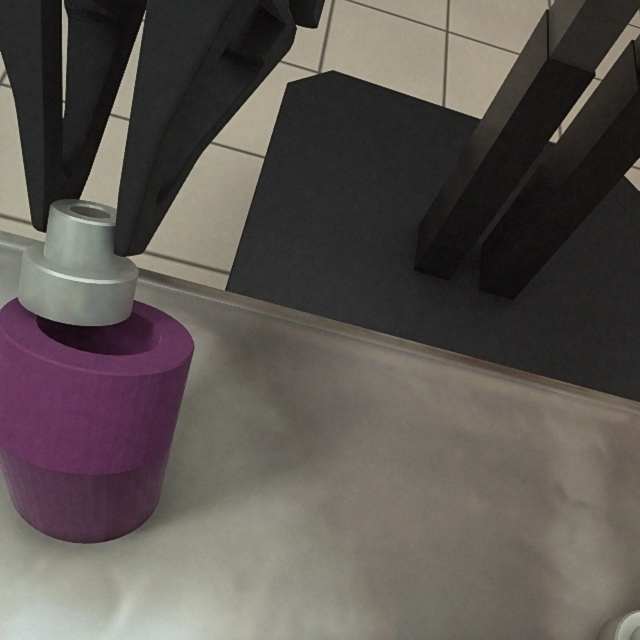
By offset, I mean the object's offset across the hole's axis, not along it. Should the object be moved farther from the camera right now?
No

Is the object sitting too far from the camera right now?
Yes

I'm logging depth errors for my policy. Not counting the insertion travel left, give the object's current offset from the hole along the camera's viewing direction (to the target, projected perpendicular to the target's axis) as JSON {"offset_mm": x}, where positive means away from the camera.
{"offset_mm": 9}

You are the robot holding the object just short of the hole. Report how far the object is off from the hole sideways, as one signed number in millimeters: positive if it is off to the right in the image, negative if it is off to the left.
-7 mm

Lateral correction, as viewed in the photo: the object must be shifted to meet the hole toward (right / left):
Right
